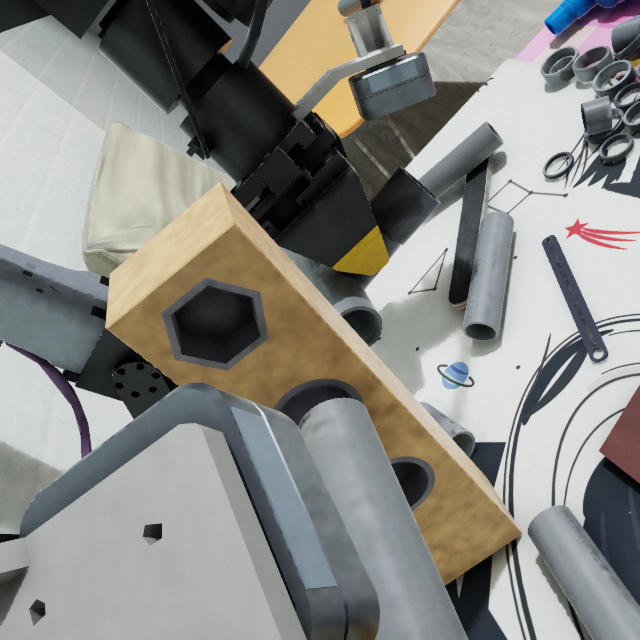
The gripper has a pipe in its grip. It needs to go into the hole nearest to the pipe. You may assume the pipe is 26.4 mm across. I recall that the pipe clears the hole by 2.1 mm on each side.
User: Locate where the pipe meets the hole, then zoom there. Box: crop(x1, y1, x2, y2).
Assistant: crop(190, 290, 540, 640)
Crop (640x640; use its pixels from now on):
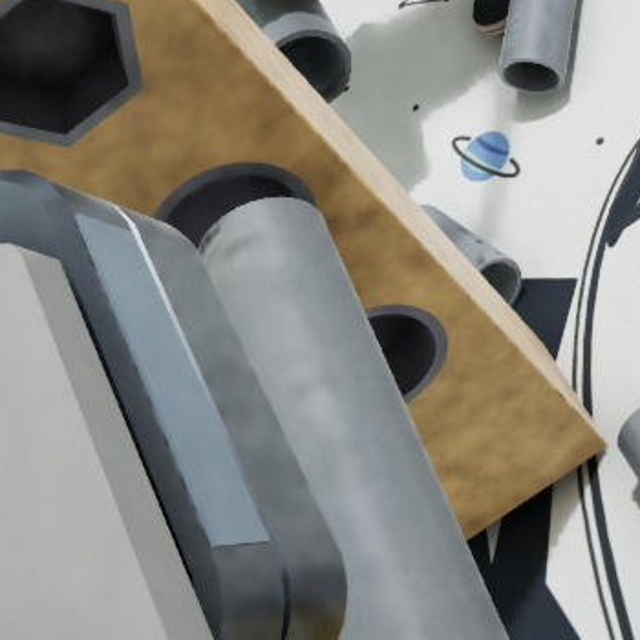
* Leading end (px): (261, 243)
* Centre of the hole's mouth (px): (232, 234)
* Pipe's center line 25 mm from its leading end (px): (300, 346)
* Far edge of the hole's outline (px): (252, 285)
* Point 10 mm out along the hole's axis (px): (245, 267)
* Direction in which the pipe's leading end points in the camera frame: [-0.27, -0.62, 0.73]
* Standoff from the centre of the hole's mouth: 8 mm
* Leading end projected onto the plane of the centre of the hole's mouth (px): (250, 217)
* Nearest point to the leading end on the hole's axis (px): (242, 261)

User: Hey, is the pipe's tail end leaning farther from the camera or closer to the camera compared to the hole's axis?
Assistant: Farther

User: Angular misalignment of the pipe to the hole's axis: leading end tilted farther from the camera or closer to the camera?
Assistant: Closer

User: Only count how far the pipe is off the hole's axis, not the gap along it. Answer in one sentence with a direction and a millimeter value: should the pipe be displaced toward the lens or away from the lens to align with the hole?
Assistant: It should be displaced 3 mm away from the lens.

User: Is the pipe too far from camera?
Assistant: No
